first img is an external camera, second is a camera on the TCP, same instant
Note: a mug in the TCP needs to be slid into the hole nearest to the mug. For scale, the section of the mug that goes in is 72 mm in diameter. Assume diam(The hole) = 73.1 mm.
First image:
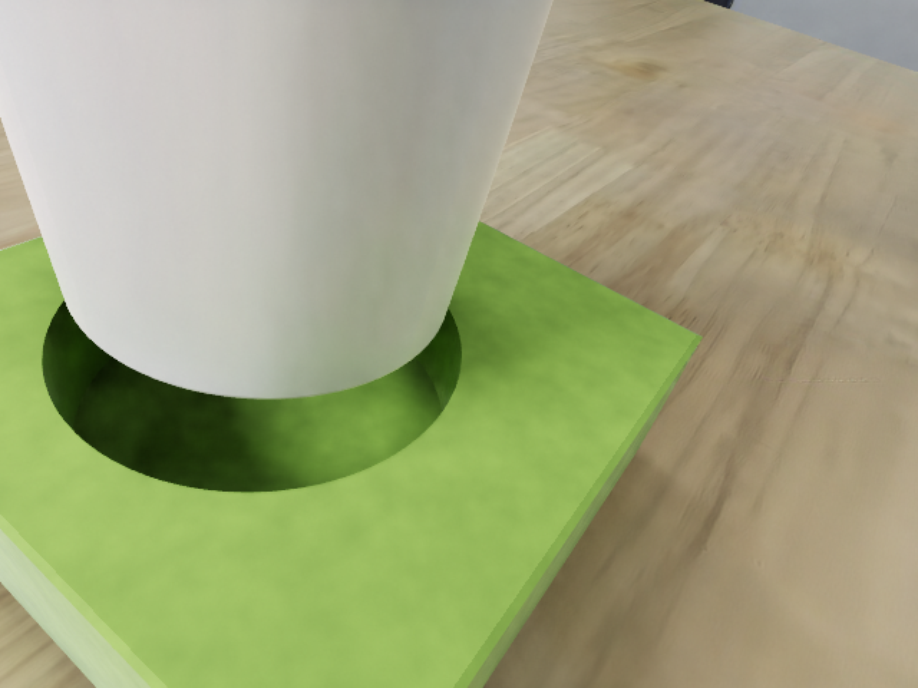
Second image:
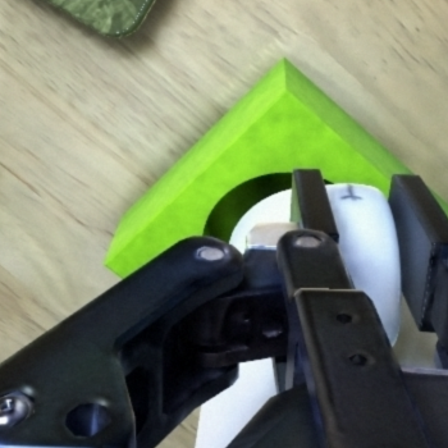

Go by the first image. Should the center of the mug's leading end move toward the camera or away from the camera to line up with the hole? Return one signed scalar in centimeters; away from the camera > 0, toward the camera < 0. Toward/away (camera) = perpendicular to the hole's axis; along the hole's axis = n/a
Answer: -0.93
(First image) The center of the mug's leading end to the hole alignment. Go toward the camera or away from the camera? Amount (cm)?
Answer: Toward, 0.93 cm
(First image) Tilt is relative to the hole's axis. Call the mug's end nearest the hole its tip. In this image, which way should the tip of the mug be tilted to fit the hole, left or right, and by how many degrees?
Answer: Right, 2 degrees
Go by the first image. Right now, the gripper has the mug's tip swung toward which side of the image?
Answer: Left
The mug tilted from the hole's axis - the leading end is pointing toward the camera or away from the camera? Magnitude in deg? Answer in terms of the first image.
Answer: Toward, 1°
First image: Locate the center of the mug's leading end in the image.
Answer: (271, 276)
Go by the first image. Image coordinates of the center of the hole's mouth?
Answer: (269, 328)
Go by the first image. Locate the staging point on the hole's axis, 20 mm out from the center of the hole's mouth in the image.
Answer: (267, 237)
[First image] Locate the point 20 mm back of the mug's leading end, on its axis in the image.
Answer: (273, 181)
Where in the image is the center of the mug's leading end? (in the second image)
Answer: (310, 255)
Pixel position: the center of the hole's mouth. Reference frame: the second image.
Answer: (287, 248)
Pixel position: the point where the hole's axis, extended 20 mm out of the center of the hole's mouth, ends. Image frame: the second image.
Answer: (288, 277)
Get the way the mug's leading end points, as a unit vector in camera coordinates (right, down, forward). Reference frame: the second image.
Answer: [0.10, -0.42, 0.90]
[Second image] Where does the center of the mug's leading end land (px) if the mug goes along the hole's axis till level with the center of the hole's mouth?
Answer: (309, 248)
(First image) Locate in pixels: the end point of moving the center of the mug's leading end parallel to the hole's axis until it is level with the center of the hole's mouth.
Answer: (271, 297)
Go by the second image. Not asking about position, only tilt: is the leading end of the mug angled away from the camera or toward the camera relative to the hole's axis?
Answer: Toward
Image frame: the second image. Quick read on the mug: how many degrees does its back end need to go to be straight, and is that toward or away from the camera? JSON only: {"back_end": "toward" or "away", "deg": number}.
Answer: {"back_end": "toward", "deg": 2}
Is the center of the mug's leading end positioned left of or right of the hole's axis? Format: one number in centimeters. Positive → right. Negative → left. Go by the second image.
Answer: 0.93
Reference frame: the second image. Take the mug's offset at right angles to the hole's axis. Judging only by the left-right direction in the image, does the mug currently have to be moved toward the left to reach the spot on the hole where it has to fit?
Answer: Yes
